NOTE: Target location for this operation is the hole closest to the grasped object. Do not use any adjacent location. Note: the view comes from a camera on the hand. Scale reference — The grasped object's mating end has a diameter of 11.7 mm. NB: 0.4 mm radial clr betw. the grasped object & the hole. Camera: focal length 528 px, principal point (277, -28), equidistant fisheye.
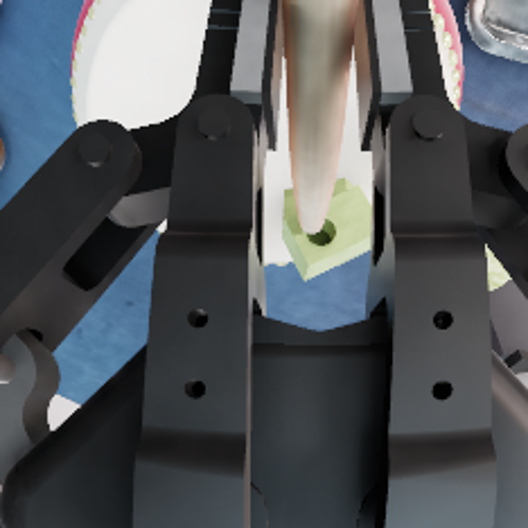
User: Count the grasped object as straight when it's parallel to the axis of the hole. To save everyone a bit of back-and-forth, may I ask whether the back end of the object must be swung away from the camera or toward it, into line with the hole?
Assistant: Toward

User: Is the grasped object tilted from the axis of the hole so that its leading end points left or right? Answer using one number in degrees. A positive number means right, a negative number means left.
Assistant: +4

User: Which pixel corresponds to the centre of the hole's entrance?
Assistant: (321, 231)

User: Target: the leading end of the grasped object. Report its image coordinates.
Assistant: (311, 224)

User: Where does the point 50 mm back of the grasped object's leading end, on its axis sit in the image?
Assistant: (313, 173)

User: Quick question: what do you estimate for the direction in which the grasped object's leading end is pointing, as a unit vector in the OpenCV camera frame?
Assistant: [0.04, 0.73, 0.68]

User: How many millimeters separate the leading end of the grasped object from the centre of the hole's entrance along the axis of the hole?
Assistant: Unclear at this size: probably 0 to 9 mm. A closer look would settle it.

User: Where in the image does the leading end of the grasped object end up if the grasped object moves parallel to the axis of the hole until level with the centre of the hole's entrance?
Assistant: (310, 226)

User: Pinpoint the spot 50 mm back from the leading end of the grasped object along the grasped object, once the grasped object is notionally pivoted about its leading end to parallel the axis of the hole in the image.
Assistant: (322, 180)
